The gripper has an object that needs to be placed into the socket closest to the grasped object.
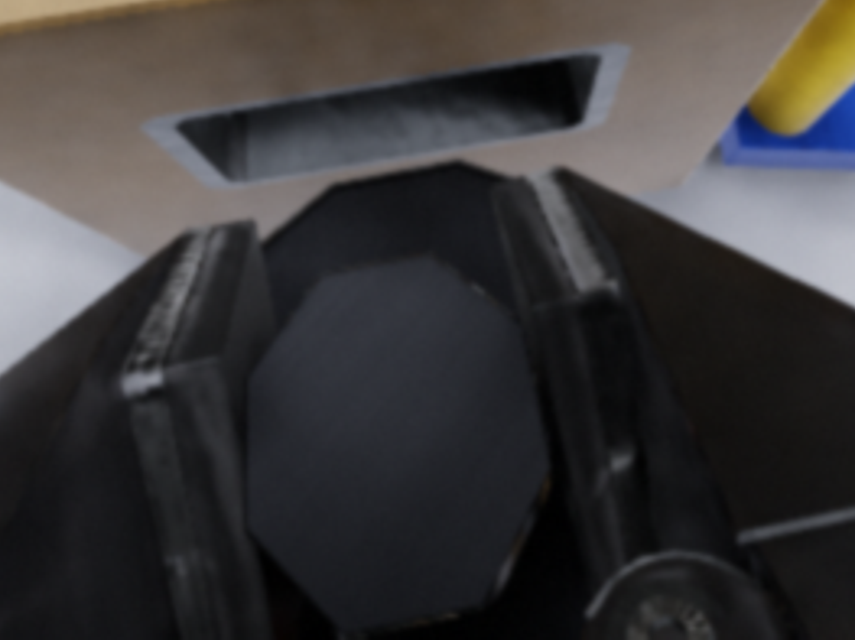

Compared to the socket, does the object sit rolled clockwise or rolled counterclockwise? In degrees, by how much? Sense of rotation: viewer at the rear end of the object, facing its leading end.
0.9° counterclockwise
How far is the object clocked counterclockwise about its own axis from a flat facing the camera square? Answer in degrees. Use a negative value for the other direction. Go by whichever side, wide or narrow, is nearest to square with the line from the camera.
3.8
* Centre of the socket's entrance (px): (399, 124)
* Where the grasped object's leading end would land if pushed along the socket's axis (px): (398, 125)
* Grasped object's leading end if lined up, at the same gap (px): (409, 206)
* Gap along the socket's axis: 11.0 mm
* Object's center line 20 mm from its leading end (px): (431, 382)
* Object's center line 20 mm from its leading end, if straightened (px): (429, 384)
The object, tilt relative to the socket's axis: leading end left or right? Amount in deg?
0.7° left
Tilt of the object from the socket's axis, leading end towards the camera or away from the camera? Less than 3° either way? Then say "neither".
Away
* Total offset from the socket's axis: 0.4 mm
